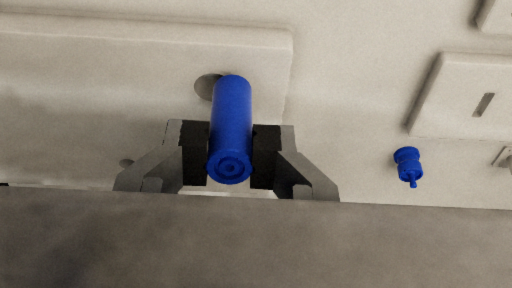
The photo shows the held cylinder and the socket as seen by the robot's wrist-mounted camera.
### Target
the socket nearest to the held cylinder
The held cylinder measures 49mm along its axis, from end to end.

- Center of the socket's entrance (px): (213, 88)
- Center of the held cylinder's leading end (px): (232, 90)
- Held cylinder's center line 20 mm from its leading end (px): (231, 118)
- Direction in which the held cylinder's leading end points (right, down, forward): [-0.01, -0.62, 0.79]
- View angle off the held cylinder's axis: 32.1 degrees
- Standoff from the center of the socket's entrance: 4.8 mm
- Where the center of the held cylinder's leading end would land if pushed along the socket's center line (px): (232, 82)
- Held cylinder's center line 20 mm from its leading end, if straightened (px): (230, 127)
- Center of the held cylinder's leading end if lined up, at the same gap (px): (213, 96)

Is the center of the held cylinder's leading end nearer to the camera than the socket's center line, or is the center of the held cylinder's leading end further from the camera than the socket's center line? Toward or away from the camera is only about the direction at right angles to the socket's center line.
Nearer

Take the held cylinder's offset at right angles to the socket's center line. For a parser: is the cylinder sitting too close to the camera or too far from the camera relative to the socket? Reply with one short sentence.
It is too close to the camera.

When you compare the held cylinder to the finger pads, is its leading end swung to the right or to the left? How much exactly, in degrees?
Left, 0.5 degrees

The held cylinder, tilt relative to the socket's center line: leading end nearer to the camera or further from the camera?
Further
